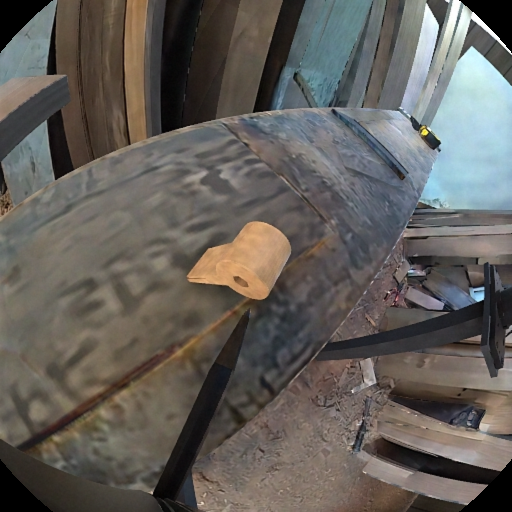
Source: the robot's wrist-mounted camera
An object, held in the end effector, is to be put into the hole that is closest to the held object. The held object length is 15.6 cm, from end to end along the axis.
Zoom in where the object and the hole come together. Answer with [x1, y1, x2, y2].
[160, 210, 320, 370]
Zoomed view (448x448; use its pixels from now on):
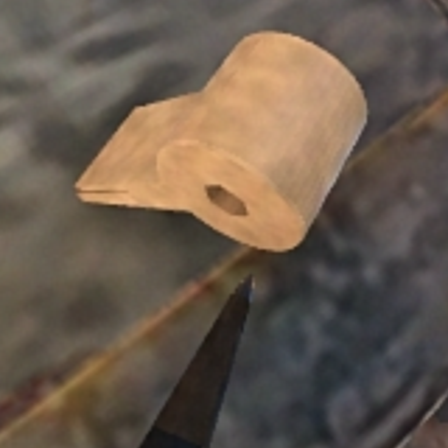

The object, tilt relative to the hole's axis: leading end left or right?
left

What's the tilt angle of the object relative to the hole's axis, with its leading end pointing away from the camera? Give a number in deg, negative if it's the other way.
-2.8

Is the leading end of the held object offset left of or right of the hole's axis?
right

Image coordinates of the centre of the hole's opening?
[226, 201]

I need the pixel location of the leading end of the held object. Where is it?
[250, 275]

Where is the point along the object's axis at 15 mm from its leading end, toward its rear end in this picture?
[199, 395]

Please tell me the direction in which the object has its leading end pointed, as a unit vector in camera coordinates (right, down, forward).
[0.36, -0.80, 0.48]

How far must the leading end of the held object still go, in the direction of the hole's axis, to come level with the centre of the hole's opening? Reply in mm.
7 mm

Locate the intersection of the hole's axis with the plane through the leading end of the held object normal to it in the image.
[198, 244]

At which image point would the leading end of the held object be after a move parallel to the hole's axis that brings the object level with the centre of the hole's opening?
[277, 230]
